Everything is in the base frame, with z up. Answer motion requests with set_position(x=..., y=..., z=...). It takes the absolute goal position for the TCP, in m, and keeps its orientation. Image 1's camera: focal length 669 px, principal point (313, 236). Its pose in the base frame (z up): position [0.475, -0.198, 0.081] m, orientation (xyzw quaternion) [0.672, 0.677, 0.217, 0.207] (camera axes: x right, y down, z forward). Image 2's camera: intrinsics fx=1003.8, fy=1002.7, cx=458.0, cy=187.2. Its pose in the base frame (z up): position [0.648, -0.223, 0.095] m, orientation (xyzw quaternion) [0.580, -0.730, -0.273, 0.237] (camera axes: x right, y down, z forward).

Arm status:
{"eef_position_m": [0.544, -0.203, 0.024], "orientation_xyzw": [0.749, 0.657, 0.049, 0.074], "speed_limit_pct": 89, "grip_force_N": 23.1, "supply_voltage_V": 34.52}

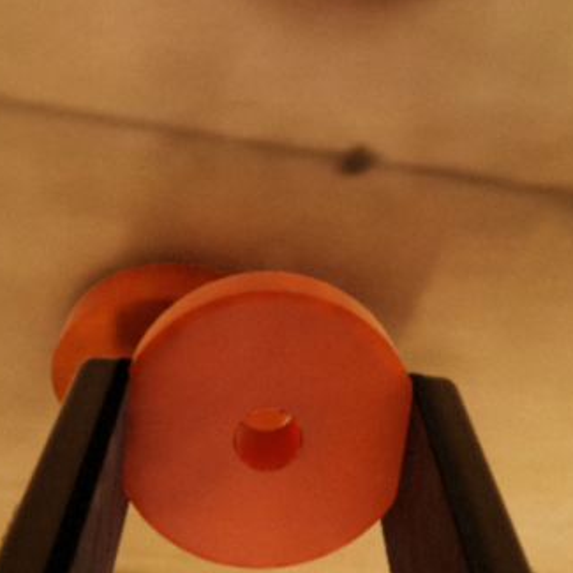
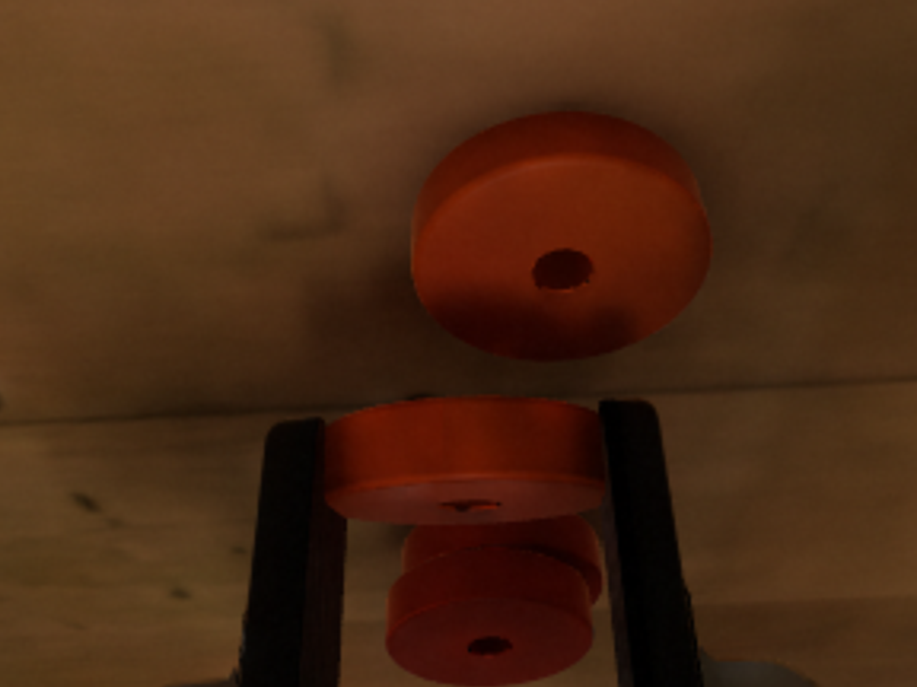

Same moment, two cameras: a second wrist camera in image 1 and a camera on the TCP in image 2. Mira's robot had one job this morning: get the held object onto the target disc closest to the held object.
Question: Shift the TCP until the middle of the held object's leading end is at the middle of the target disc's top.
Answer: set_position(x=0.556, y=-0.218, z=0.011)

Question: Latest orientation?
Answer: [0.749, 0.657, 0.049, 0.074]
